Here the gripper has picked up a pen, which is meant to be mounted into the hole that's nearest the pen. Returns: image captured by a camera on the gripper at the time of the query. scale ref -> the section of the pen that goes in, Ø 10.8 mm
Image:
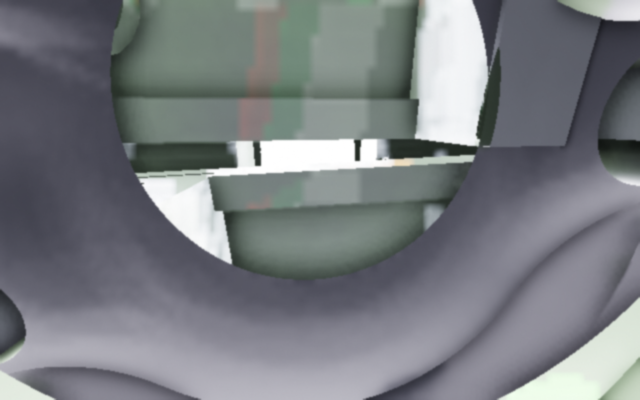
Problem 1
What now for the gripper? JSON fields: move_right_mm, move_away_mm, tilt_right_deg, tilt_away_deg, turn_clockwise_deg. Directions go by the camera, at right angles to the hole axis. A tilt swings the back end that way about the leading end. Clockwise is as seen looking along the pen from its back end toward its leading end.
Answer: {"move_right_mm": 9.2, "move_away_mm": 4.4, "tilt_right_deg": 0, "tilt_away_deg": -9, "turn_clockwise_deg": 0}
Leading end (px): (305, 141)
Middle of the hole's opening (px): (321, 140)
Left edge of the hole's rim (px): (311, 141)
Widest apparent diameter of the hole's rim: 20 px
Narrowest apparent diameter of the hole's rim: 15 px
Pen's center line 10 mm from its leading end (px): (306, 155)
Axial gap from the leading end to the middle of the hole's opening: 4 mm
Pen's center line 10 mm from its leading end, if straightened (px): (305, 153)
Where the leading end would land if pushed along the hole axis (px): (305, 136)
